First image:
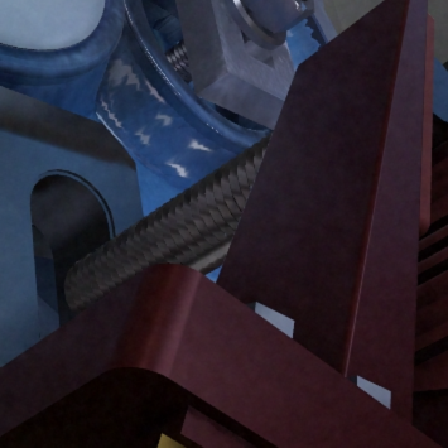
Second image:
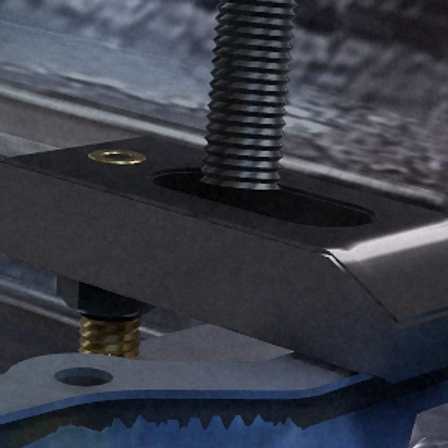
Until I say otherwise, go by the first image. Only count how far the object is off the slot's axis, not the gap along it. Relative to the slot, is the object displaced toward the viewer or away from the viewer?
Away from the viewer
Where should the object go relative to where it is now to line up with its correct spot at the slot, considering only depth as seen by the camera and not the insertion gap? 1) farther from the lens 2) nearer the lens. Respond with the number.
2
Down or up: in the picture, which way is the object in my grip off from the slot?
down
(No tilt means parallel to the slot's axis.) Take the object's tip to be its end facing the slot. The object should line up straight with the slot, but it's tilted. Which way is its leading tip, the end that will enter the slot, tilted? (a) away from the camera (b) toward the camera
a
